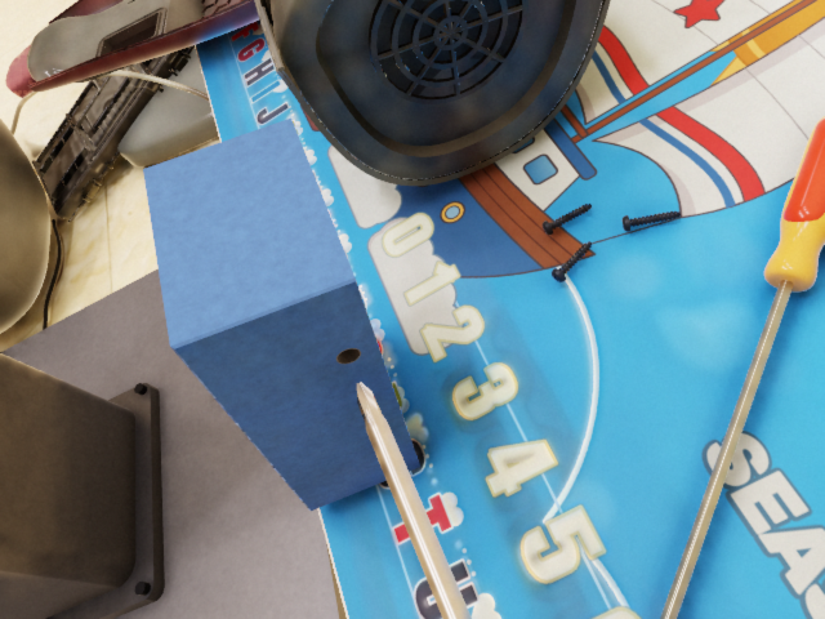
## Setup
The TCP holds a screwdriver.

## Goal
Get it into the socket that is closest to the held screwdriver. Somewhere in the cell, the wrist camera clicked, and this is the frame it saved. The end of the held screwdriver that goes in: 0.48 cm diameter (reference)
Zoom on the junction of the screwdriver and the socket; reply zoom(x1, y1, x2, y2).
zoom(220, 290, 470, 540)
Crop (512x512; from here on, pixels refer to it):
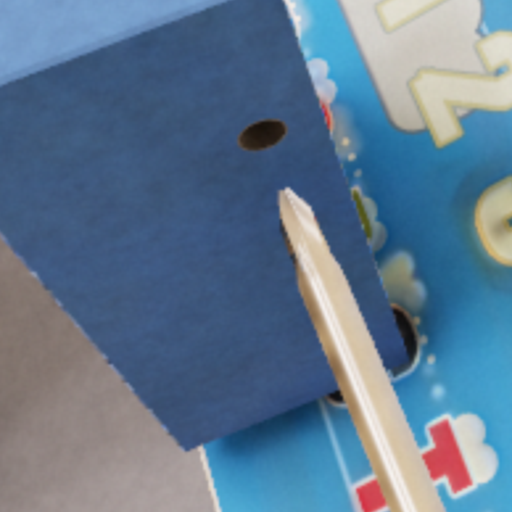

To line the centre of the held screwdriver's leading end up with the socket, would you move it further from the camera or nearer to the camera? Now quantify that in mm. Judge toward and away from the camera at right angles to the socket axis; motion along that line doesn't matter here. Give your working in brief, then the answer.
Leading end at (283,191), socket at (262,135)
Gap along the axis ≈ 10.5 mm
Pushed straight in, it lands at (255,114)
Its miss has a component of 22.0 px nearer to the camera
Scale that way ≈ 5.03 px/mm
Offset = 22.0 / 5.03 = 4.4 mm
Final answer: further, 4.4 mm

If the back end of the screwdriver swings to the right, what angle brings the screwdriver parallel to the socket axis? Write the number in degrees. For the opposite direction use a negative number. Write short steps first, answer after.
Leading end at (283,191)
30 mm back along its center line: (393,455)
If it were straight, that would be at (377,453)
The difference has a component of 14.8 px to the right
At about 10.77 px/mm, that's 14.8 / 10.77 = 1.4 mm
Its back end leans asin(1.4 / 30) = 3° that way, so its leading end points to the left
Final answer: -3

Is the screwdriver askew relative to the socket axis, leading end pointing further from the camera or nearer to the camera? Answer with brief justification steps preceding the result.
If it were straight, the screwdriver would be seen about 59° from end-on
It's seen about 64° from end-on
Its back end leans 64 - 59 = 5° further from the camera, so its leading end points nearer to the camera
Final answer: nearer
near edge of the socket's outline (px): (257,122)
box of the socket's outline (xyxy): [239, 120, 285, 149]
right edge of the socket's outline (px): (285,126)
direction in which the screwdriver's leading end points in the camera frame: [-0.39, -0.78, 0.50]
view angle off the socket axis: 56°
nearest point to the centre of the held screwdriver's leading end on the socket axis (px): (289,211)
